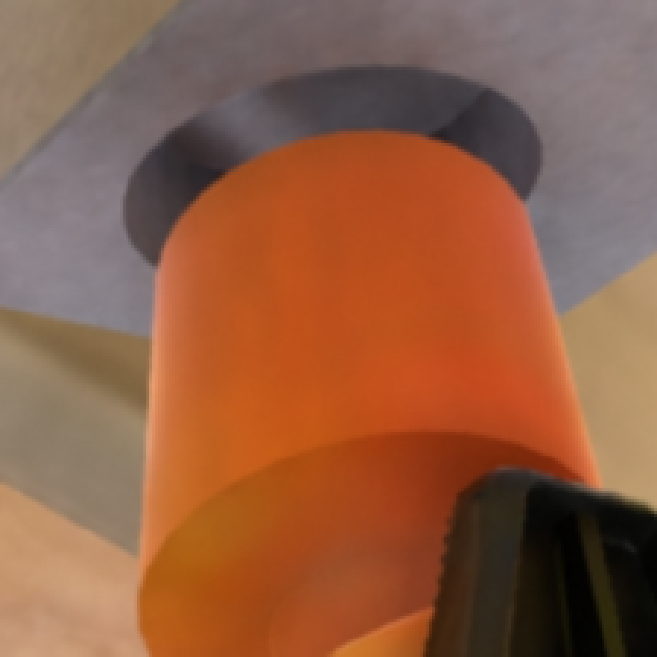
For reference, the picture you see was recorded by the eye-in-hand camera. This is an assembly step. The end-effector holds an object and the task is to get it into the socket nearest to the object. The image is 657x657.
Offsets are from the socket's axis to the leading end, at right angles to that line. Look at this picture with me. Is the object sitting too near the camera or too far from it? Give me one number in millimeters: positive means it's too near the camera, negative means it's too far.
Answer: -2.1 mm

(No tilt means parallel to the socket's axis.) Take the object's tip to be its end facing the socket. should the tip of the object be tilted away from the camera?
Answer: no

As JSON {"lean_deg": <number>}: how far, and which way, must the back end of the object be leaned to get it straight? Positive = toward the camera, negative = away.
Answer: {"lean_deg": -16}

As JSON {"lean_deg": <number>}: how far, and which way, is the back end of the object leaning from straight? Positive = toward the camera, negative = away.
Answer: {"lean_deg": 16}
